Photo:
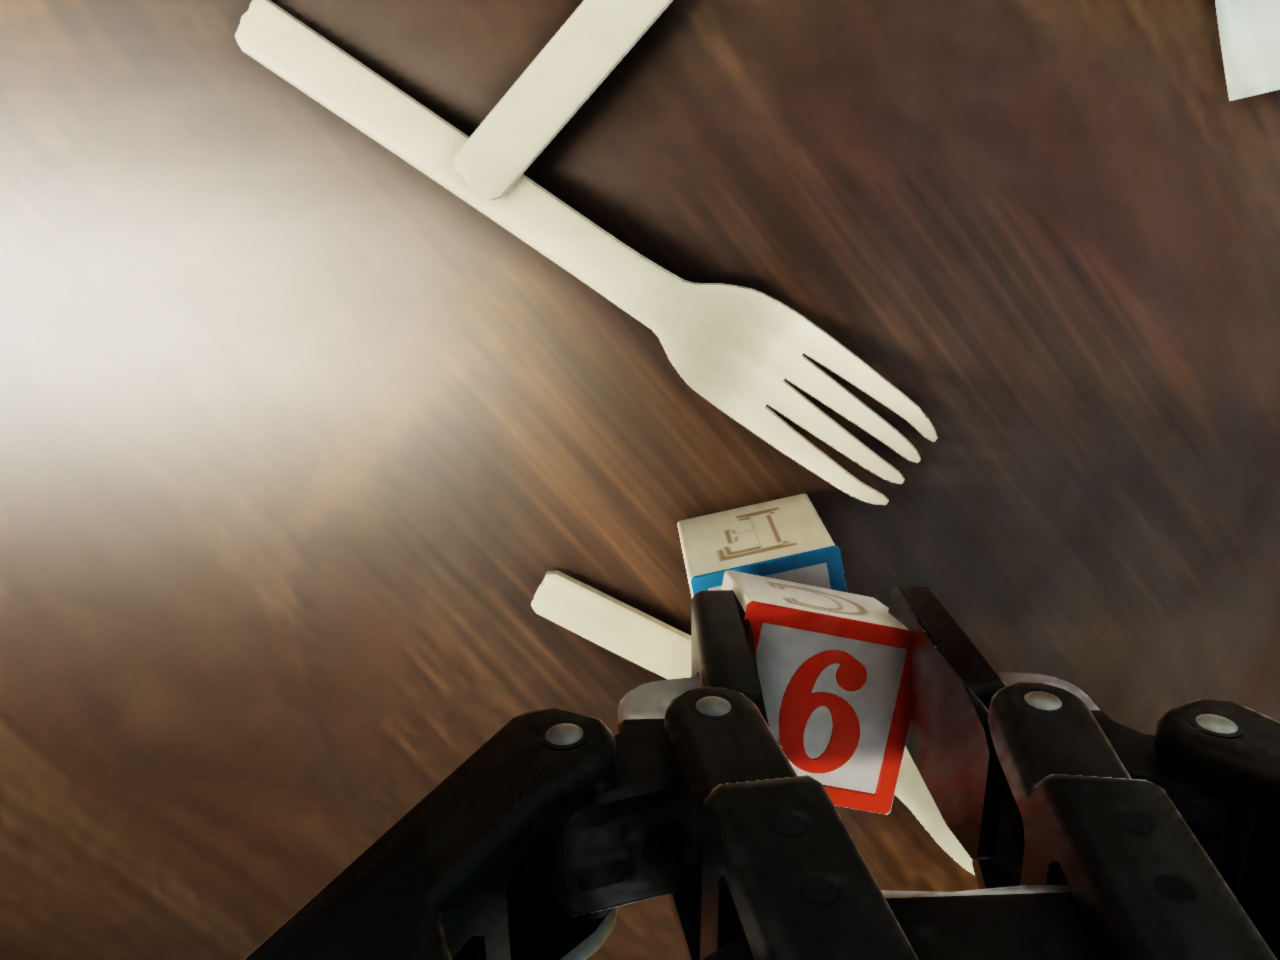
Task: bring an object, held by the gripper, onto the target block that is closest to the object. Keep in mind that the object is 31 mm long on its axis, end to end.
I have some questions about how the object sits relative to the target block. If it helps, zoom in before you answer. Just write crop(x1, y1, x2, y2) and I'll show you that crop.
crop(570, 440, 990, 860)
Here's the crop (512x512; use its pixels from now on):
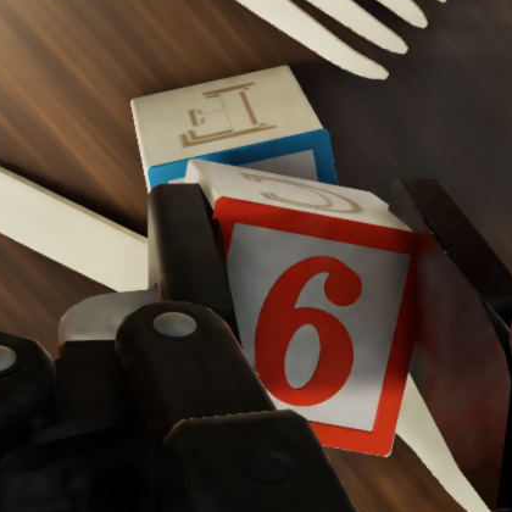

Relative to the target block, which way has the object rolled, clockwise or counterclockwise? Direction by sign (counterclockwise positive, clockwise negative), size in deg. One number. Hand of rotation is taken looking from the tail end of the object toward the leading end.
-24.1

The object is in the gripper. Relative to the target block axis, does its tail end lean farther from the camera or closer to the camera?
closer

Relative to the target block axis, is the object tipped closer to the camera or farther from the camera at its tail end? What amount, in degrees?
closer, 13.2 degrees

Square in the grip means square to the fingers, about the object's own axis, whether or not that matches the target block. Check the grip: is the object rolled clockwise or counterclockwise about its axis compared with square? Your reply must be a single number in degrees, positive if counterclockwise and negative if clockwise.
-11.3

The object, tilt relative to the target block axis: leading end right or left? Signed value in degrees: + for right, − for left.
-4.3

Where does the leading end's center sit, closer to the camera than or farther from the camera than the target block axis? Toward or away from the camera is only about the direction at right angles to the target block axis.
farther

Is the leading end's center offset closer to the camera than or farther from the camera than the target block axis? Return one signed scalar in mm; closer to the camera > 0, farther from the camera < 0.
-3
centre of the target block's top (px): (251, 230)
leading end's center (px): (261, 268)
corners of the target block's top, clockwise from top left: (141, 169), (328, 128), (357, 288), (177, 326)
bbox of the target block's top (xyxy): [141, 128, 357, 326]
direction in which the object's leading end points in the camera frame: [-0.02, -0.07, 1.00]
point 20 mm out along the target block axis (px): (272, 294)
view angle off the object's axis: 17.0 degrees
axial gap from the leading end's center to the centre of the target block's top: 8 mm
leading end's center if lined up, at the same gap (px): (258, 253)
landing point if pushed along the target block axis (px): (253, 245)
